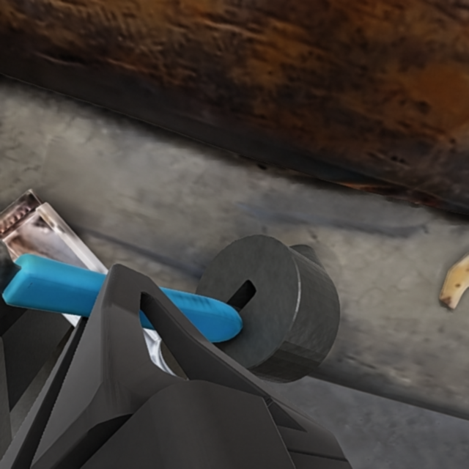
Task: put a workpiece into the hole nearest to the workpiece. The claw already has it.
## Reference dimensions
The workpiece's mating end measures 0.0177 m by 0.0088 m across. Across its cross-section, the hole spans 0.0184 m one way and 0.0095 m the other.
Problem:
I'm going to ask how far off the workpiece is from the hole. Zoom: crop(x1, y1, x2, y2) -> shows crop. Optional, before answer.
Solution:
crop(140, 230, 330, 420)
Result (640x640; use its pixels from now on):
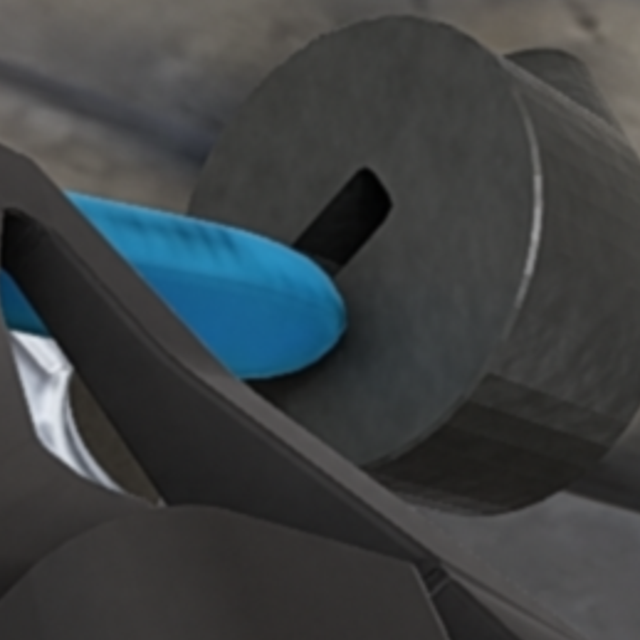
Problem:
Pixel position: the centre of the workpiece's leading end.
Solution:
[320, 325]
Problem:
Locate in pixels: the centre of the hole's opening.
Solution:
[337, 232]
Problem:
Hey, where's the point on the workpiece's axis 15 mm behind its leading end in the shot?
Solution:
[248, 310]
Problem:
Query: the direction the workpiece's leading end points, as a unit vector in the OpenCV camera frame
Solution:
[0.58, 0.29, 0.76]
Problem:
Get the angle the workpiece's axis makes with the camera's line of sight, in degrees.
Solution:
36.6 deg
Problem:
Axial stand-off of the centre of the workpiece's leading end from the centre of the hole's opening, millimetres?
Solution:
1.2 mm
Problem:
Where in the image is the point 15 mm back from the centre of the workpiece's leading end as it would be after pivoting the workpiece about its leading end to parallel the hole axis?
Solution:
[241, 297]
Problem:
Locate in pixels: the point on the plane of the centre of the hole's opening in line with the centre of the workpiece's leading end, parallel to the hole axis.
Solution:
[326, 327]
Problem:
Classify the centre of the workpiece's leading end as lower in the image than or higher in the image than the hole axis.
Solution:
Lower
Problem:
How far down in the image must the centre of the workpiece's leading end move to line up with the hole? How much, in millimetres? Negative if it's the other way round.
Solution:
-12.2
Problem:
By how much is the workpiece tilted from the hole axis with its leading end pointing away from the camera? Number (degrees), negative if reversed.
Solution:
7.1
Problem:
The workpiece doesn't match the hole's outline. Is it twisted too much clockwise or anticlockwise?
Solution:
clockwise
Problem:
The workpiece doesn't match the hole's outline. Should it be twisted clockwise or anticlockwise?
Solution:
anticlockwise
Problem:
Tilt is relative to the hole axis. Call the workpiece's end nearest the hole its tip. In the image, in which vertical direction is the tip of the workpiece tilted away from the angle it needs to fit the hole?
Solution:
Up
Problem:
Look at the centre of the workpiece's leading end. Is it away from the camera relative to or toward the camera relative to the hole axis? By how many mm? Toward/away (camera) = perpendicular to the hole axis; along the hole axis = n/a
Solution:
Toward, 4.2 mm
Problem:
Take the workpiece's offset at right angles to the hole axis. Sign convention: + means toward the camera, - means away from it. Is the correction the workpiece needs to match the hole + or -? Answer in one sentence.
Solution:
The correction is -.
